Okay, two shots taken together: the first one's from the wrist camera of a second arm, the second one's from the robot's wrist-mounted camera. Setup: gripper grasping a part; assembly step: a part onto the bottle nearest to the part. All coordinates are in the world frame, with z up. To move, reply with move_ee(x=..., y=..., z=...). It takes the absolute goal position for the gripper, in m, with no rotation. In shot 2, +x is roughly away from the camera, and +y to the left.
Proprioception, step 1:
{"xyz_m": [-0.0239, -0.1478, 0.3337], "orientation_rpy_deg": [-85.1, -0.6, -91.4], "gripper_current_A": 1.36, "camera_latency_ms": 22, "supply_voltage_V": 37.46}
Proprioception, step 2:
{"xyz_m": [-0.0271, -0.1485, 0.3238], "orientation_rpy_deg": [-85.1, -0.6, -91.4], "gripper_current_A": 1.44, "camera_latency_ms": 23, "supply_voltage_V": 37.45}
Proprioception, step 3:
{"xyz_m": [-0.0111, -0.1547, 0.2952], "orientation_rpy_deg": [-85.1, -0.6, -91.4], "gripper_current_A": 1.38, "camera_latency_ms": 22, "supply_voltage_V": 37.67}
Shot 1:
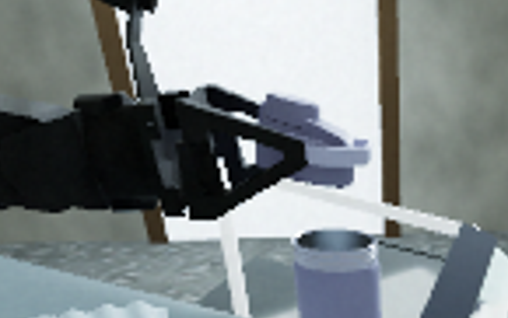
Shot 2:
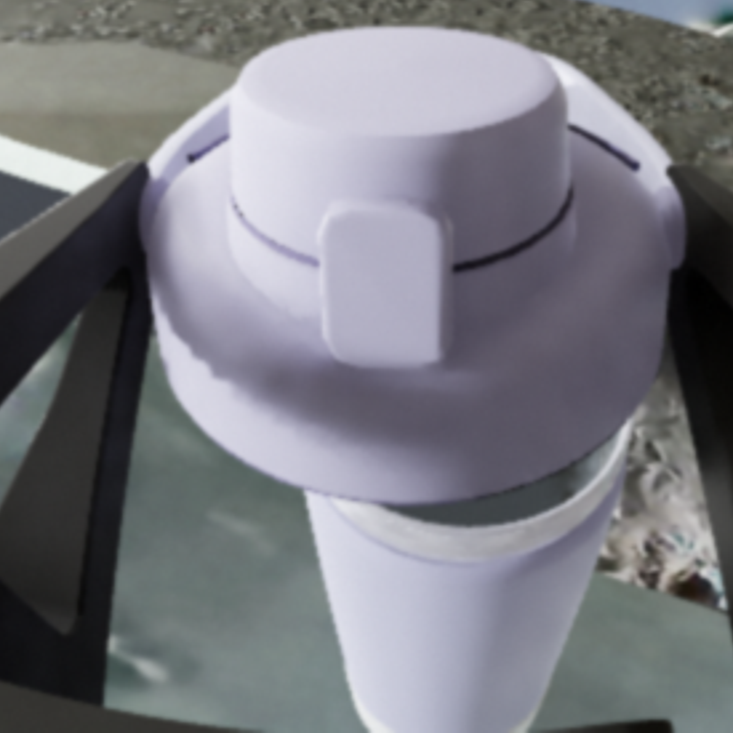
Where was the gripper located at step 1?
[-0.0239, -0.1478, 0.3337]
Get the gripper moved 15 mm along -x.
move_ee(x=-0.0261, y=-0.1547, z=0.2952)
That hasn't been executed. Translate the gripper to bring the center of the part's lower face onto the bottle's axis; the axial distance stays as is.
move_ee(x=0.0073, y=-0.1659, z=0.2952)
